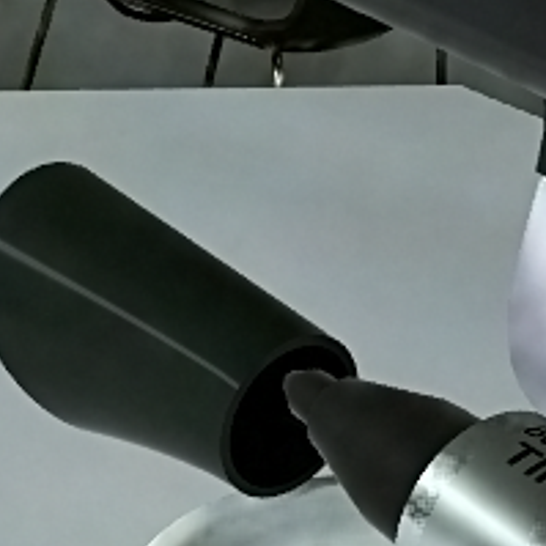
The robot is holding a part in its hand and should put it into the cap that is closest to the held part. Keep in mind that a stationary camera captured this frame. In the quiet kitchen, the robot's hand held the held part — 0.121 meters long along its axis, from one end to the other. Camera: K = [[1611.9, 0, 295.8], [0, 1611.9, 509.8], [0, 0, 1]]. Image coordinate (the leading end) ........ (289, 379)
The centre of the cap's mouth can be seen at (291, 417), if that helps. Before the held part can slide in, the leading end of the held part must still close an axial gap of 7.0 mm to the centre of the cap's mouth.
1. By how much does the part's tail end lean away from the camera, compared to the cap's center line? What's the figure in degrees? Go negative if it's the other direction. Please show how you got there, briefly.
If it were straight, the part would be seen about 49° from end-on
It's seen about 43° from end-on
Its tail end leans 49 - 43 = 6° closer to the camera, so its leading end points farther from the camera
=> -6

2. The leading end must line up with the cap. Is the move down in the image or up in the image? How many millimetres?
2.5 mm down

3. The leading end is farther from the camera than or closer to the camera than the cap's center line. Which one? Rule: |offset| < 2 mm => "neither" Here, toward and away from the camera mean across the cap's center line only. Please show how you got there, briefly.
Leading end at (289, 379), cap at (291, 417)
Gap along the axis ≈ 7.0 mm
Pushed straight in, it lands at (233, 344)
Its miss has a component of 88.2 px closer to the camera
Scale that way ≈ 8.04 px/mm
Offset = 88.2 / 8.04 = 11.0 mm
=> Closer
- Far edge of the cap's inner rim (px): (332, 444)
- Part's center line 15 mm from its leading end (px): (406, 460)
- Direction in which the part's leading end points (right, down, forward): [-0.56, -0.44, 0.70]
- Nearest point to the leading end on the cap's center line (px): (345, 453)
